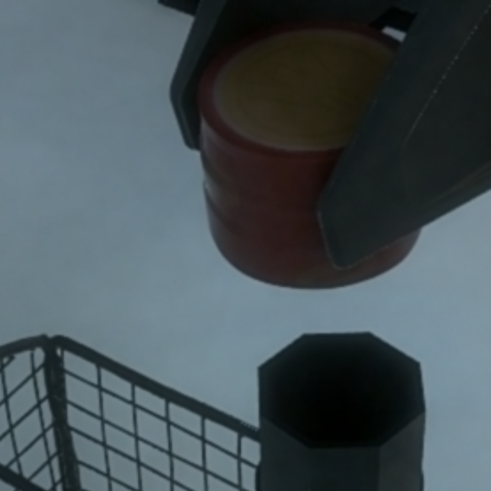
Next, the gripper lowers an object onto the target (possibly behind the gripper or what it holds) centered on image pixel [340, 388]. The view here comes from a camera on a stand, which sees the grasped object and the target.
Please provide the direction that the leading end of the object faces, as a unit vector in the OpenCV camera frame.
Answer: [0.08, 0.68, 0.73]

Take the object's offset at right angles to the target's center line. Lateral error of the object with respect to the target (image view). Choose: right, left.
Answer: Left

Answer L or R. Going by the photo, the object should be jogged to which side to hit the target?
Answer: R

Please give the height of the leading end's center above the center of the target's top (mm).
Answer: 26.0

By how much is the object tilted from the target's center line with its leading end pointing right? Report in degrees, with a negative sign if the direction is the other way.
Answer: +1

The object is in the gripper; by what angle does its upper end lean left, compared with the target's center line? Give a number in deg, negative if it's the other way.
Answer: +1

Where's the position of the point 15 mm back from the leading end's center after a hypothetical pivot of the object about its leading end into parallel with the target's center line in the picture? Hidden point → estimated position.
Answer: (316, 139)

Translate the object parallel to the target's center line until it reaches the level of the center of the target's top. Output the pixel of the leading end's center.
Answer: (316, 352)

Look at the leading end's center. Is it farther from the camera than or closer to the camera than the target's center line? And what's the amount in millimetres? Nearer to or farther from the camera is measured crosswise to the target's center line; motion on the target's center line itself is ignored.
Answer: 8.0 mm farther

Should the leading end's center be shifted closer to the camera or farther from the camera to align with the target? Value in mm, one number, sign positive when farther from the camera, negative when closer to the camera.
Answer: -8.0

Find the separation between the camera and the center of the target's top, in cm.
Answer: 27.0 cm

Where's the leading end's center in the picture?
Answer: (316, 222)

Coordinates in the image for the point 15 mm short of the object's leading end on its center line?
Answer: (314, 141)

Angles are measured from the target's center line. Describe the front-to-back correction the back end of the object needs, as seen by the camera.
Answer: Leaning away from the camera

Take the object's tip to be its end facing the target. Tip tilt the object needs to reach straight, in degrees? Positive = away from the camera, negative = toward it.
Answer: -2°

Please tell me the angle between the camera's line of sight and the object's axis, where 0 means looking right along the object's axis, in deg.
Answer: 48
